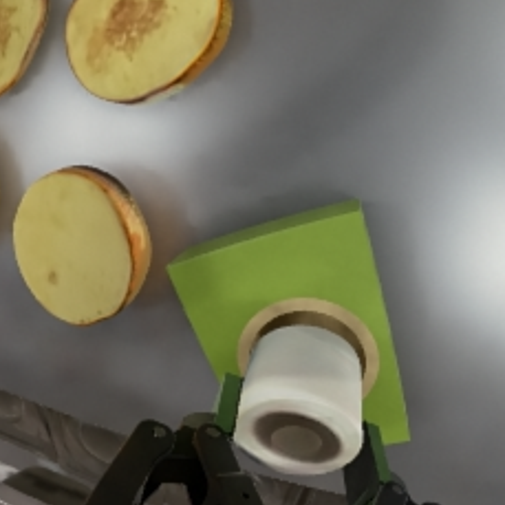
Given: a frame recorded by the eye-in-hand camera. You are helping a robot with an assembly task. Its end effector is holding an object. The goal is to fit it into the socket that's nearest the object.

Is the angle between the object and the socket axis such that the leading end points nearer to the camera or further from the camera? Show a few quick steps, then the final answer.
Leading end at (304, 368)
30 mm back along its center line: (299, 412)
If it were straight, that would be at (297, 404)
The difference has a component of 8.1 px further from the camera
At about 1.66 px/mm, that's 8.1 / 1.66 = 4.9 mm
Its tail end leans asin(4.9 / 30) = 9° that way, so its leading end points nearer to the camera
=> Nearer
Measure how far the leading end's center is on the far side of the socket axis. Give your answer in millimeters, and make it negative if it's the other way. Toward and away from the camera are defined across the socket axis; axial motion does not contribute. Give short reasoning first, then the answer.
Leading end at (304, 368), socket at (307, 363)
Gap along the axis ≈ 6.2 mm
Pushed straight in, it lands at (305, 362)
Its miss has a component of 1.5 px nearer to the camera
Scale that way ≈ 1.57 px/mm
Offset = 1.5 / 1.57 = 1.0 mm
=> -1.0
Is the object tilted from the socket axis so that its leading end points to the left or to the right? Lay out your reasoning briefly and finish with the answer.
Leading end at (304, 368)
30 mm back along its center line: (299, 412)
If it were straight, that would be at (297, 404)
The difference has a component of 3.4 px to the right
At about 2.17 px/mm, that's 3.4 / 2.17 = 1.6 mm
Its tail end leans asin(1.6 / 30) = 3° that way, so its leading end points to the left
=> Left
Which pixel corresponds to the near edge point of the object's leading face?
(313, 325)
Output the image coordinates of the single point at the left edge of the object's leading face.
(249, 360)
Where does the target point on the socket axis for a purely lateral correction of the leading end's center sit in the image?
(305, 370)
